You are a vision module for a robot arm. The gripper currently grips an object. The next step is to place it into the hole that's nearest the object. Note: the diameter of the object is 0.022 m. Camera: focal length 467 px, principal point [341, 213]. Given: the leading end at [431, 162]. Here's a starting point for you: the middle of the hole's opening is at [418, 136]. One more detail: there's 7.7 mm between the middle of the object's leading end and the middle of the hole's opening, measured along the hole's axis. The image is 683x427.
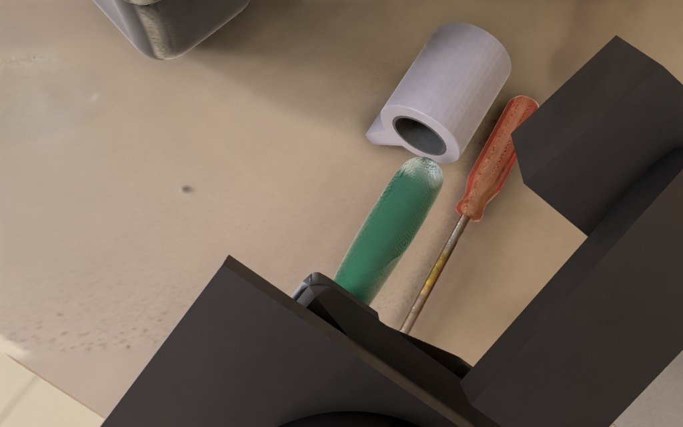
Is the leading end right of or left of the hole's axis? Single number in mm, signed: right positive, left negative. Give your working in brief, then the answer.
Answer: Leading end at [431, 162], hole at [418, 136]
Gap along the axis ≈ 7.7 mm
Pushed straight in, it lands at [439, 148]
Its miss has a component of 24.0 px right
Scale that way ≈ 2.22 px/mm
Offset = 24.0 / 2.22 = 10.8 mm
=> 10.8

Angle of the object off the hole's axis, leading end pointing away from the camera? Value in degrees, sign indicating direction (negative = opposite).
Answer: 6
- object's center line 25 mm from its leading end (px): [403, 206]
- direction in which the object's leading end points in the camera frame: [0.53, -0.80, 0.30]
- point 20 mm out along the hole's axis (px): [396, 171]
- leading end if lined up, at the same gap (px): [410, 149]
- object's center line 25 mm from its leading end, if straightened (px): [402, 208]
